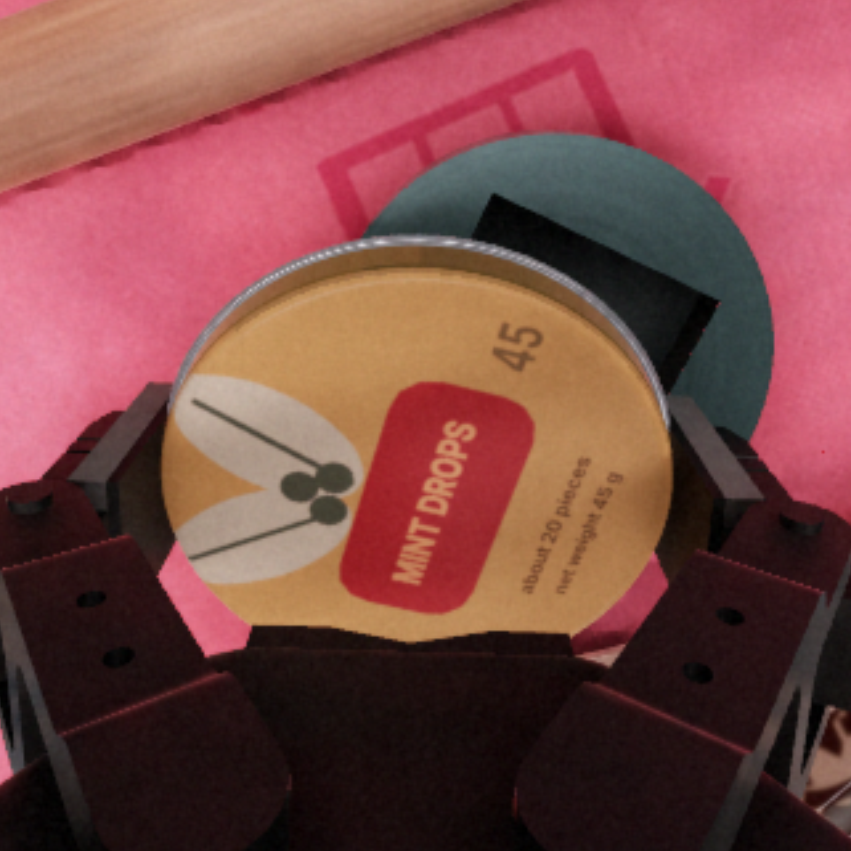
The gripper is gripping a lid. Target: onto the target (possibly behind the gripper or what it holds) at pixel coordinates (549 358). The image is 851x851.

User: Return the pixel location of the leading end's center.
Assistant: [417, 462]
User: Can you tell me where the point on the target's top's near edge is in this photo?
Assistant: [521, 134]
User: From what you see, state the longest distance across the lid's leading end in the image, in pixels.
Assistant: 505 px
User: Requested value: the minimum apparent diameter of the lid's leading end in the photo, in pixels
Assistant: 407 px
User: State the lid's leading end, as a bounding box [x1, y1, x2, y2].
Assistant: [166, 232, 669, 642]
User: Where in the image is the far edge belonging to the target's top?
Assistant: [575, 561]
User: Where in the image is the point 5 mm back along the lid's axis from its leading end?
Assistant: [416, 483]
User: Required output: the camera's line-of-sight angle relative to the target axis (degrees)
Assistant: 19 degrees
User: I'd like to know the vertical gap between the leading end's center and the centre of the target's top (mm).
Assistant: 11.8 mm
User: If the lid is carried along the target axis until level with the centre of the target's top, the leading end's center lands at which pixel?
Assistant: [419, 432]
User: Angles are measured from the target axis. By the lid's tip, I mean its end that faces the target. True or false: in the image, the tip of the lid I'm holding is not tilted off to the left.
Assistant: True
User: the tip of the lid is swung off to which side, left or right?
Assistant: right
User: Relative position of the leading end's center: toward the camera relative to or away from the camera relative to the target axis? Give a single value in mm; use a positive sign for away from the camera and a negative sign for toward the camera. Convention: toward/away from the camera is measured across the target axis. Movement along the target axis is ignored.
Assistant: 9.9
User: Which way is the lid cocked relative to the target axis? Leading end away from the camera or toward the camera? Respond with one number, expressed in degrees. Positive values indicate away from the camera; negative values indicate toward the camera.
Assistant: -14
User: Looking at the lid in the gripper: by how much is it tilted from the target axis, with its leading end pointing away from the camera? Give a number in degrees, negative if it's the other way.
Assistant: -14
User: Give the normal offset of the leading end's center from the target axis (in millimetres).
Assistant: 25.3 mm
